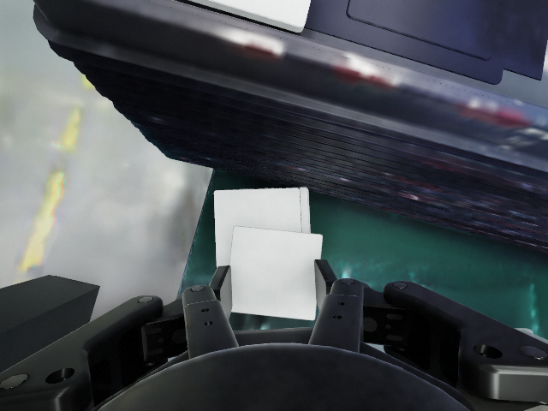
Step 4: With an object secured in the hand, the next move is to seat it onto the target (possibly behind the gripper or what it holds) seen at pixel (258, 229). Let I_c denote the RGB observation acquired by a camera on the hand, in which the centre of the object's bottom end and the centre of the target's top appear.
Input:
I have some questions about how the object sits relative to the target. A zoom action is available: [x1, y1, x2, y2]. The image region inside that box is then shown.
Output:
[120, 101, 430, 411]
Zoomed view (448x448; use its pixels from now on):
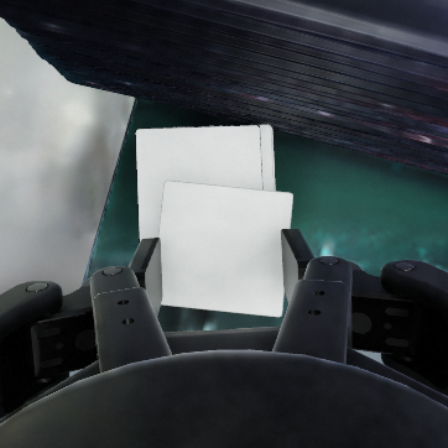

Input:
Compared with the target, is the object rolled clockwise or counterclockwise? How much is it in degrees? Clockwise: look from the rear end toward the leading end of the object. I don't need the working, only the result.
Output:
8° clockwise

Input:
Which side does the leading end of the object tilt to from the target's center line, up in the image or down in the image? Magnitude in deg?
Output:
Hard to tell from this view: somewhere between 18° up and 12° down. A closer look or another angle would help.

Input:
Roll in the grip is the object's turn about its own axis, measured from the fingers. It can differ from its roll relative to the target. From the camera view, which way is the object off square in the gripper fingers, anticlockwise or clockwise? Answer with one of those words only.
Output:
clockwise

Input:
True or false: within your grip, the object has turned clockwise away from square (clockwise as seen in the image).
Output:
True

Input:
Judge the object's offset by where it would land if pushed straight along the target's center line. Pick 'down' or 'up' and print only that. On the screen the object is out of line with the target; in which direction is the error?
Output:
down

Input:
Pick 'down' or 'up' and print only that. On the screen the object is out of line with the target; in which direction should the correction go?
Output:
up

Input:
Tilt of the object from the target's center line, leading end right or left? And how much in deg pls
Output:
Unclear from this view: somewhere between 13° left and 17° right. A closer look or another angle would help.

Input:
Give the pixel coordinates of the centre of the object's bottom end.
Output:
(222, 247)

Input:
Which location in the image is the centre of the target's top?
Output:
(201, 185)

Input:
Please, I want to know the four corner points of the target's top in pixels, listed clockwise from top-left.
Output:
(134, 127), (260, 123), (266, 242), (138, 250)

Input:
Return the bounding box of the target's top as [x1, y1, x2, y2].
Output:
[134, 123, 266, 250]

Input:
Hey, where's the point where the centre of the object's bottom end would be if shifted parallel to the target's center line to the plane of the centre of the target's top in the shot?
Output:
(221, 245)

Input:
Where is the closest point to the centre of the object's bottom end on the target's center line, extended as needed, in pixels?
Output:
(201, 186)
